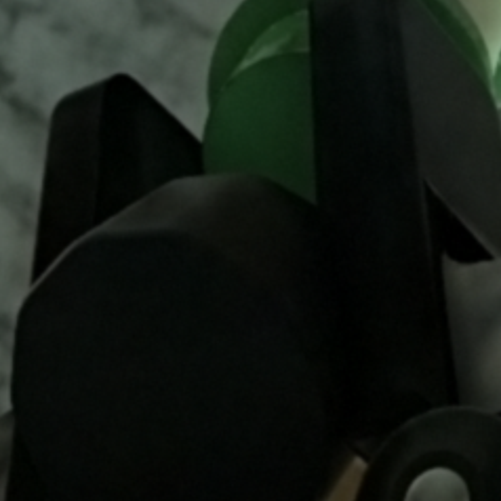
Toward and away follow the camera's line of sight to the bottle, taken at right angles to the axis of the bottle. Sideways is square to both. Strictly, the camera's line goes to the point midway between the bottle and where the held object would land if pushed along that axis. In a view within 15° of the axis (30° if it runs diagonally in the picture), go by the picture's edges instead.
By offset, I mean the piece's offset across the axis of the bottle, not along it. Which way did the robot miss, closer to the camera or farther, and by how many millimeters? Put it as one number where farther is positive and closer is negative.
+3.1 mm
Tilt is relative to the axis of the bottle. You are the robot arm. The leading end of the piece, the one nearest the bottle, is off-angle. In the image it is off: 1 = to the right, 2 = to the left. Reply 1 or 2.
1
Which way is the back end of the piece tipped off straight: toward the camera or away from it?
The back end is tipped toward the camera.
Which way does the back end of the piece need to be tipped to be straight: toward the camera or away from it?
The back end needs to be tipped away from the camera.
